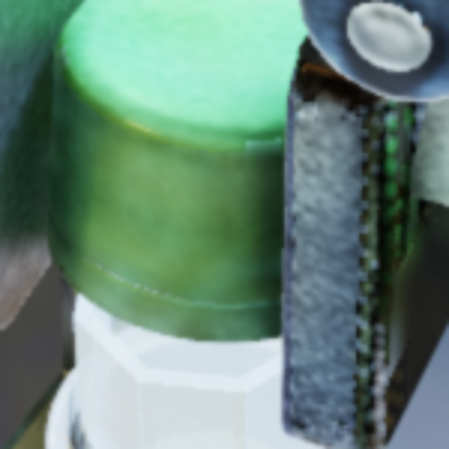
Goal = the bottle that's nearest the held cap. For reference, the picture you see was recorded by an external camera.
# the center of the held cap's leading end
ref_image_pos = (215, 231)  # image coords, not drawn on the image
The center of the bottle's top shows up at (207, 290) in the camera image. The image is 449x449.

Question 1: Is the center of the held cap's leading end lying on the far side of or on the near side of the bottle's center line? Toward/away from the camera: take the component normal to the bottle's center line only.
far side
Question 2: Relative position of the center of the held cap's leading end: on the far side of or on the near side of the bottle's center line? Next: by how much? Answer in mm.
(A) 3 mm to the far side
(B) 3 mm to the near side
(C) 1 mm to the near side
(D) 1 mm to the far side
A
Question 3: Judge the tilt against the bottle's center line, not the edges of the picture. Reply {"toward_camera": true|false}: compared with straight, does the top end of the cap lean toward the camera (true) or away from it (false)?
{"toward_camera": false}
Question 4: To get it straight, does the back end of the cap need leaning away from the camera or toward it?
Toward the camera
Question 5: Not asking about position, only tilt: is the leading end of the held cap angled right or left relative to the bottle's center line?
left
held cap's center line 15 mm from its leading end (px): (226, 69)
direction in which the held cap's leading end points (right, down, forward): [0.02, 0.78, 0.62]
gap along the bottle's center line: 3 mm
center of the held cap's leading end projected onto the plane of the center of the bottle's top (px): (215, 259)
